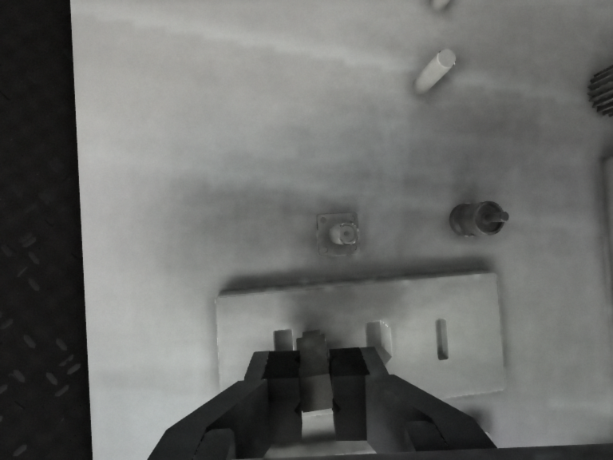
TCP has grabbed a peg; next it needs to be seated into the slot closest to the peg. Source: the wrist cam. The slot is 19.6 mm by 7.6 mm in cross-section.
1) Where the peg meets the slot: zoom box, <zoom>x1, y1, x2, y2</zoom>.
<zoom>260, 260, 400, 400</zoom>
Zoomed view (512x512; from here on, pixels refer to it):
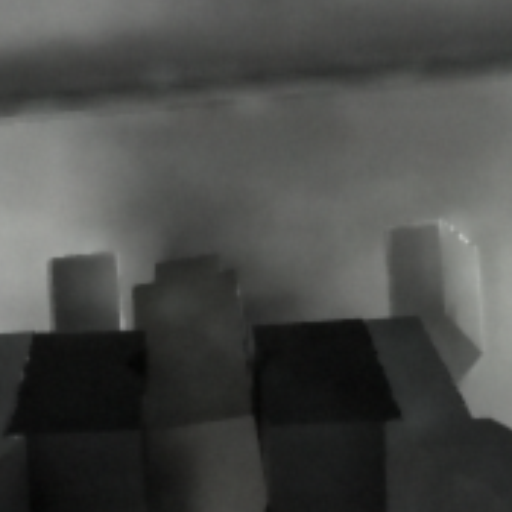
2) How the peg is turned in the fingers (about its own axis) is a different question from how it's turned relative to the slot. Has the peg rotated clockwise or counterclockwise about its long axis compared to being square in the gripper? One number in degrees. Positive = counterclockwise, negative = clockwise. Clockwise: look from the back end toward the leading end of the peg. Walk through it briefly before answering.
Across its leading end, its midline runs from (169, 351) to (233, 340)
Square in the fingers, that would run from (169, 347) to (234, 344)
So it's rolled about 7° counterclockwise
Answer: 7
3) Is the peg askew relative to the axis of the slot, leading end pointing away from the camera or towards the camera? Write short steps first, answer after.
If it were straight, the peg would be seen about 25° from end-on
It's seen about 23° from end-on
Its back end leans 25 - 23 = 2° towards the camera, so its leading end points away from the camera
Answer: Away
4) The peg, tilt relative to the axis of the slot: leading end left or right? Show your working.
Leading end at (201, 346)
20 mm back along its center line: (204, 448)
If it were straight, that would be at (234, 450)
The difference has a component of 29.5 px left
At about 11.95 px/mm, that's 29.5 / 11.95 = 2.5 mm
Its back end leans asin(2.5 / 20) = 7° that way, so its leading end points right
Answer: Right
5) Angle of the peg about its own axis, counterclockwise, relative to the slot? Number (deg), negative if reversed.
6
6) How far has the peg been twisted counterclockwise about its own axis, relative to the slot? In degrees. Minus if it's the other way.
6
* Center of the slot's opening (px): (89, 348)
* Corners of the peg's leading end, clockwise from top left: (155, 263), (219, 252), (248, 429), (184, 440)
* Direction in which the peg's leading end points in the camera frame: [0.02, 0.04, 1.00]
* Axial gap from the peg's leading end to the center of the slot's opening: 1.9 mm
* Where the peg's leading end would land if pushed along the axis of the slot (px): (199, 338)
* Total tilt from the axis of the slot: 7°
